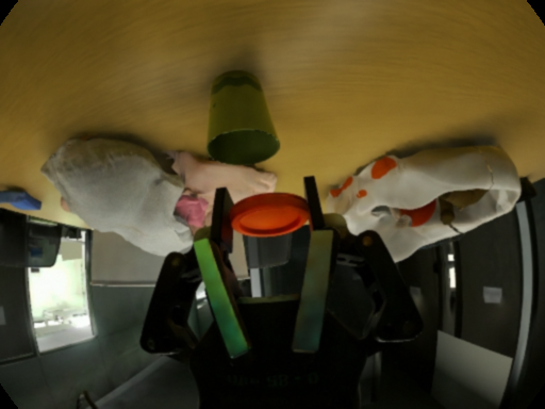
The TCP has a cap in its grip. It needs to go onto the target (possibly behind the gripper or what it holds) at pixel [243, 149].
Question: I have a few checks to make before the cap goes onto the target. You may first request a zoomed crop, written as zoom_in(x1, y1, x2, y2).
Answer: zoom_in(140, 100, 320, 280)
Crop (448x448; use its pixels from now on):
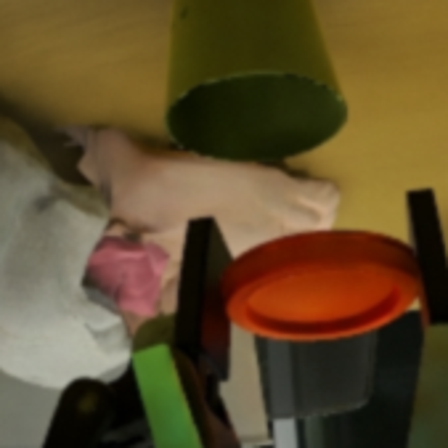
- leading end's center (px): x=321, y=280
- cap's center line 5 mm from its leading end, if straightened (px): x=322, y=299
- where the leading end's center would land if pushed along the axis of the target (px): x=311, y=154
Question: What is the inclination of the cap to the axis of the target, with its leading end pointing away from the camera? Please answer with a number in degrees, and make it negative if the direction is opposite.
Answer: 14
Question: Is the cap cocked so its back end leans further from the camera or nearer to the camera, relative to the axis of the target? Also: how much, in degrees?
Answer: nearer, 14°
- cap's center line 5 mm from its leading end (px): x=323, y=298
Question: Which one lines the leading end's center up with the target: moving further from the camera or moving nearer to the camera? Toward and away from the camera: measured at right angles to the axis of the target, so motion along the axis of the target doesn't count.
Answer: nearer
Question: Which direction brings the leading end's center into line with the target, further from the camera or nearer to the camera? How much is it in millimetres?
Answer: nearer, 20.0 mm
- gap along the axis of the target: 35.4 mm
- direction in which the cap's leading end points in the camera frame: [-0.10, -0.88, 0.46]
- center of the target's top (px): x=255, y=124
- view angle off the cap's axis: 65°
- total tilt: 14°
